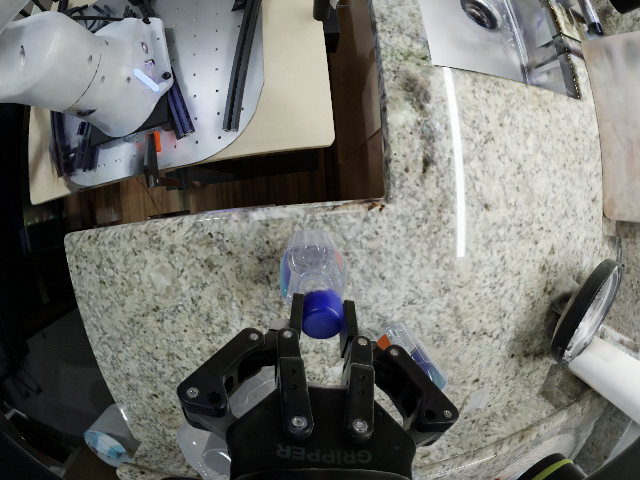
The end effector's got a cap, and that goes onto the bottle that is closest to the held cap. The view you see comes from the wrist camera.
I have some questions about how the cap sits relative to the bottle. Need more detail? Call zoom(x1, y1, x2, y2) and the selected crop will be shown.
zoom(270, 250, 370, 350)
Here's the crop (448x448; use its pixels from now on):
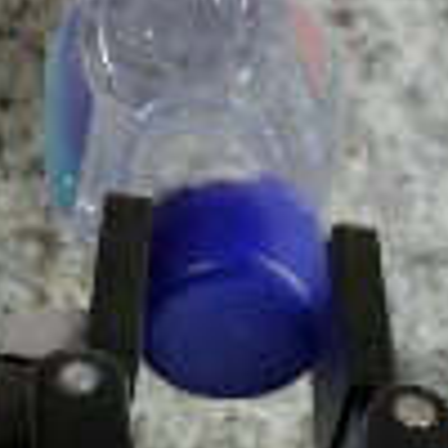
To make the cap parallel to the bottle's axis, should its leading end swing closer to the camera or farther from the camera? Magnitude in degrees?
farther, 15.1 degrees
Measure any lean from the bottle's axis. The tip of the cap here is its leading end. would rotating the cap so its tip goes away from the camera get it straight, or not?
yes
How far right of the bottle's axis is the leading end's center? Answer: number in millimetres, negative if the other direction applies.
4.4
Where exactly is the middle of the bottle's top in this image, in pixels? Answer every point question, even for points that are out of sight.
(200, 212)
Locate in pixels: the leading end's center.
(230, 243)
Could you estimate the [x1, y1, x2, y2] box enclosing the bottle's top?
[126, 143, 273, 279]
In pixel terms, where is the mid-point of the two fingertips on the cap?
(229, 257)
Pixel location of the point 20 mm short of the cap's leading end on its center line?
(230, 324)
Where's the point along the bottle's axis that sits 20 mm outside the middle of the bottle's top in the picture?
(203, 258)
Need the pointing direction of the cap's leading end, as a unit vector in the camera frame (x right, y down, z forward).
[0.00, -0.42, 0.91]
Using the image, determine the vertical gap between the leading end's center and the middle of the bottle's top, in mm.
12.7 mm
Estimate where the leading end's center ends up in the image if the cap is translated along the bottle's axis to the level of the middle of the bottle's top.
(226, 215)
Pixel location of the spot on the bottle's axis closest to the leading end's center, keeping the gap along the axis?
(202, 240)
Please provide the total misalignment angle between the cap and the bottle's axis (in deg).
15.7 degrees
